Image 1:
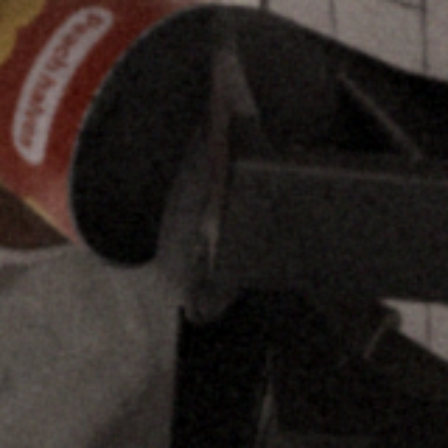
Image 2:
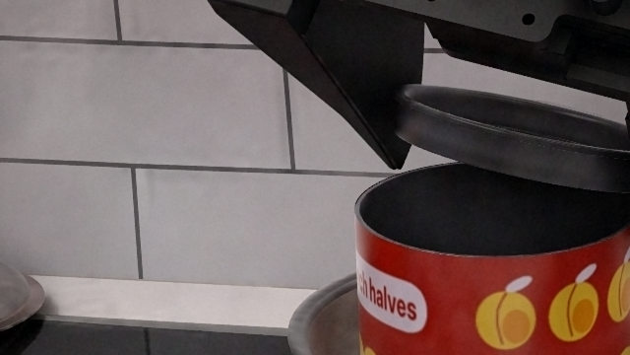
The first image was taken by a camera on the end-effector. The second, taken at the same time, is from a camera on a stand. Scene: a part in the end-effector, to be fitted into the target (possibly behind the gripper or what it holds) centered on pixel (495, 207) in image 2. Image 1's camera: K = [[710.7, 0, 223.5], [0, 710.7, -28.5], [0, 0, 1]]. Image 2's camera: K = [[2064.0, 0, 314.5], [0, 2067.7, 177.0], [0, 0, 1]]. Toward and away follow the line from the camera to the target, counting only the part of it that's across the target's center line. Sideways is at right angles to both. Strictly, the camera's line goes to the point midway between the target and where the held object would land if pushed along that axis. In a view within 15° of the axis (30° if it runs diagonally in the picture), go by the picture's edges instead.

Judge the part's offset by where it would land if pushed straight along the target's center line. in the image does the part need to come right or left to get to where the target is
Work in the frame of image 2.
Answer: left

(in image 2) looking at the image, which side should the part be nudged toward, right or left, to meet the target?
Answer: left

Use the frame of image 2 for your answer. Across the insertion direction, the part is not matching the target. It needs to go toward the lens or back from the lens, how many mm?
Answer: Toward the lens, 2.2 mm.

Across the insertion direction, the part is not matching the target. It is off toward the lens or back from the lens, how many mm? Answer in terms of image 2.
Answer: Back from the lens, 2.2 mm.

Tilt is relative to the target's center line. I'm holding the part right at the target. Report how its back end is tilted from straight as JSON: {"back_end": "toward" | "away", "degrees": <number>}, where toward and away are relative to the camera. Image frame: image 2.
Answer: {"back_end": "away", "degrees": 10}

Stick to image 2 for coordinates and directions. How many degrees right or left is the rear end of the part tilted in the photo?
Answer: 13° right.

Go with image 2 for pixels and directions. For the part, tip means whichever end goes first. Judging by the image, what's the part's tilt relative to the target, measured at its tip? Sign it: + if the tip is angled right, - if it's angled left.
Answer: -13°

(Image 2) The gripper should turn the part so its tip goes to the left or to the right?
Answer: So the tip goes to the right.
